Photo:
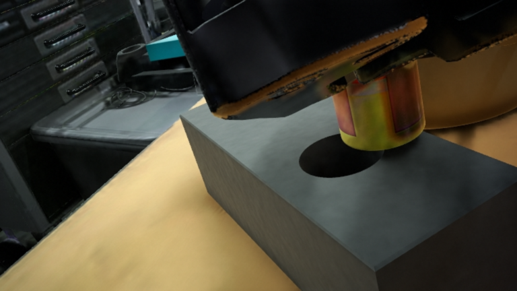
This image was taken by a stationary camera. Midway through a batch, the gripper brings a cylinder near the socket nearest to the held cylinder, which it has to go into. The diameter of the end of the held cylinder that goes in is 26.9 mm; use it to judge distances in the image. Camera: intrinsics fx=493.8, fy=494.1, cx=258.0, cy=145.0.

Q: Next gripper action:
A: Move the cylinder 14.4 mm left and 5.6 mm to the near side. Then guide it straight in.
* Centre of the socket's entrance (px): (340, 153)
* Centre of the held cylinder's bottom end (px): (382, 130)
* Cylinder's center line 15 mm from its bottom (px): (375, 88)
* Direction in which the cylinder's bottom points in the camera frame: [0.27, 0.86, 0.44]
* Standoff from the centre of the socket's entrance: 2.5 mm
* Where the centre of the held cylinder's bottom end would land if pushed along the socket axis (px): (383, 137)
